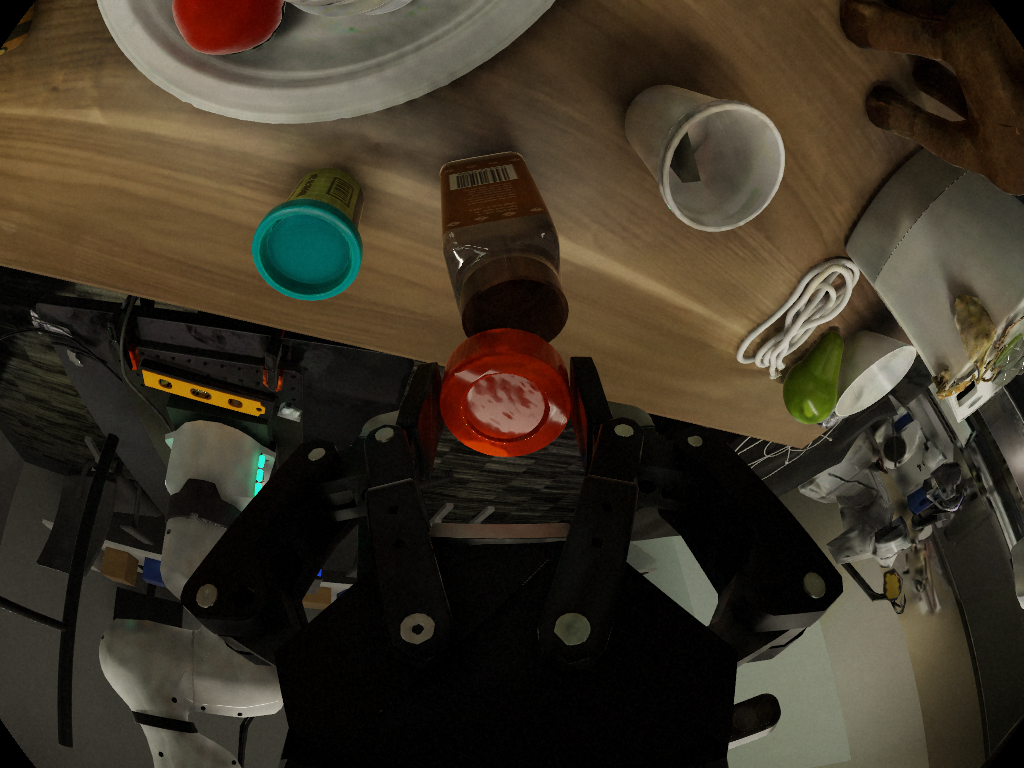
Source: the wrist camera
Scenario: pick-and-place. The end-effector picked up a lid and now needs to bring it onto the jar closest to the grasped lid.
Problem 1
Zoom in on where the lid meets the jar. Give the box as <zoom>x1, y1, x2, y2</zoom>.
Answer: <zoom>380, 210, 640, 470</zoom>
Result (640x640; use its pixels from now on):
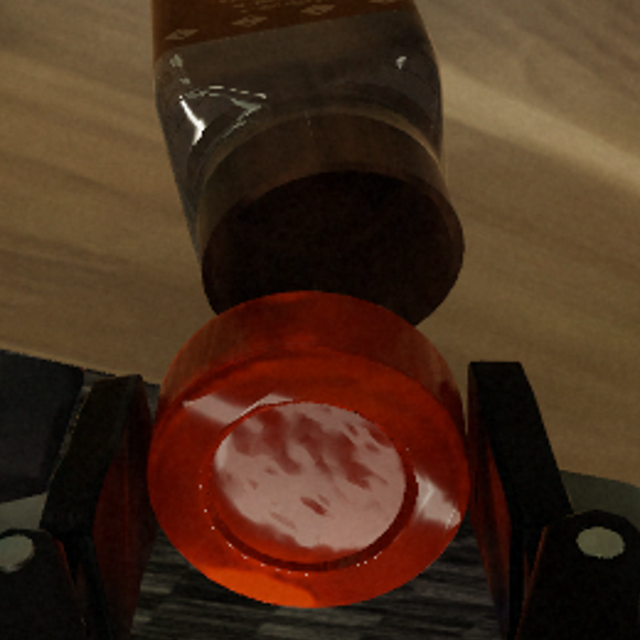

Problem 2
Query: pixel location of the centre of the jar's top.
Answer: (335, 266)

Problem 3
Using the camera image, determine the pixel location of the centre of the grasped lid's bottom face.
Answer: (310, 428)

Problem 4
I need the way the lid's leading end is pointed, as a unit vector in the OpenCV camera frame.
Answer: [0.01, -0.54, 0.84]

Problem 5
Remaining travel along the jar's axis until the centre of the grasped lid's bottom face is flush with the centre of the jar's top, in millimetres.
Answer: 13 mm

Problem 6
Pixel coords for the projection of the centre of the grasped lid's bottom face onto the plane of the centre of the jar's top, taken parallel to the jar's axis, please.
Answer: (298, 360)

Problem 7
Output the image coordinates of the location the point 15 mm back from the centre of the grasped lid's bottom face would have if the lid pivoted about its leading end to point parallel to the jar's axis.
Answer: (325, 514)

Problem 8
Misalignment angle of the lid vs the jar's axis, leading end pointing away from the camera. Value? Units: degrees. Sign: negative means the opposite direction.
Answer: 20

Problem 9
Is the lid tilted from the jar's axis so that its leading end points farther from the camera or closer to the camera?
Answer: farther

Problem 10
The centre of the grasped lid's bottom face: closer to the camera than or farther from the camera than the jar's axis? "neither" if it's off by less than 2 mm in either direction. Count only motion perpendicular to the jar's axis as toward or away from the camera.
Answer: farther

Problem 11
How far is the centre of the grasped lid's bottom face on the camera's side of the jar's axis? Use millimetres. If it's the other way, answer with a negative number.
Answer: -18

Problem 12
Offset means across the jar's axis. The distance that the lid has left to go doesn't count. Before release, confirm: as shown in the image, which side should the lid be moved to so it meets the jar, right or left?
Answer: Right

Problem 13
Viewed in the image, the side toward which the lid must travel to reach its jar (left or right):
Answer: Right
